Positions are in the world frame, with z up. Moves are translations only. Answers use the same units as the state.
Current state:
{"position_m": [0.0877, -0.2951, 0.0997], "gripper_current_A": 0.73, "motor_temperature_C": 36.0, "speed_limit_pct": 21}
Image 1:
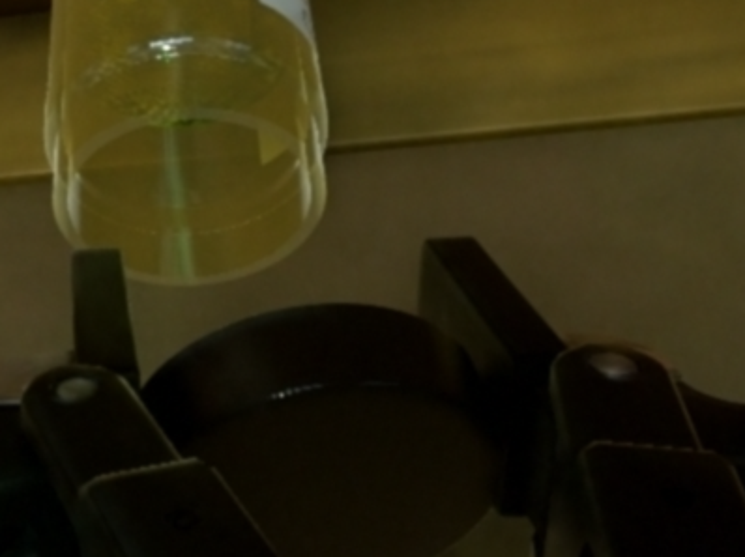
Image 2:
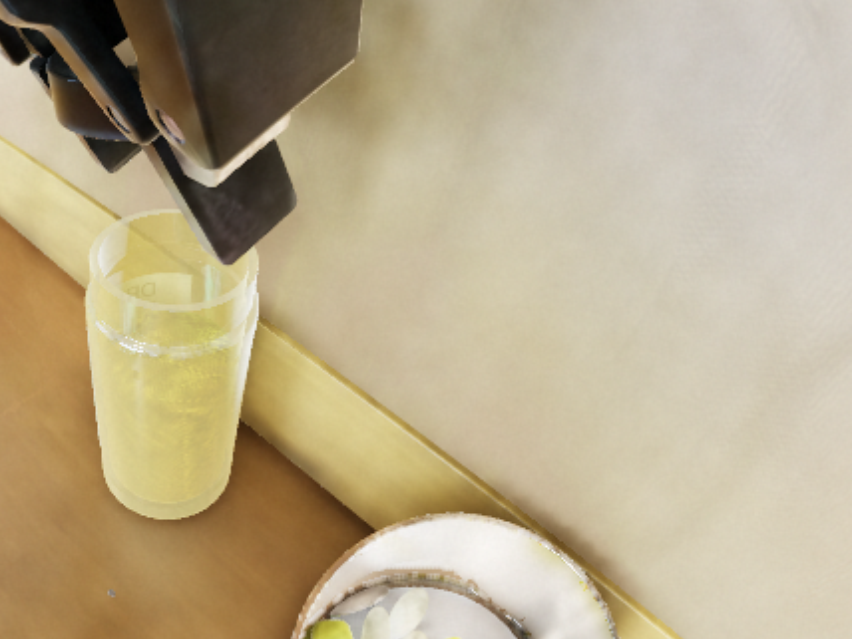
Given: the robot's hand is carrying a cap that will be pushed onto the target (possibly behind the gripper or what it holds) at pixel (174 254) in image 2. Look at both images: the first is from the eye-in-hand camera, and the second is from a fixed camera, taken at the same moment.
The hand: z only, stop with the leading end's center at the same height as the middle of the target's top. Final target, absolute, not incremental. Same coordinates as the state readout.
[0.0877, -0.2951, 0.0663]
